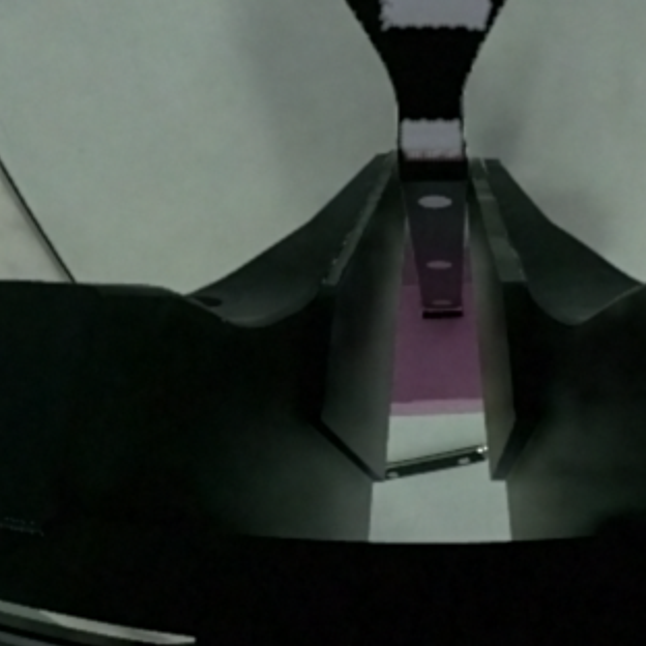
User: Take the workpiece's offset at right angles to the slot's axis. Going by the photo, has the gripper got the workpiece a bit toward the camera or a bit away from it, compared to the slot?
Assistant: A bit away from the camera, 1.7 mm.
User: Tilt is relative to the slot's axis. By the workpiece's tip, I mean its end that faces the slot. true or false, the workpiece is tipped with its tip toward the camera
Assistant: false
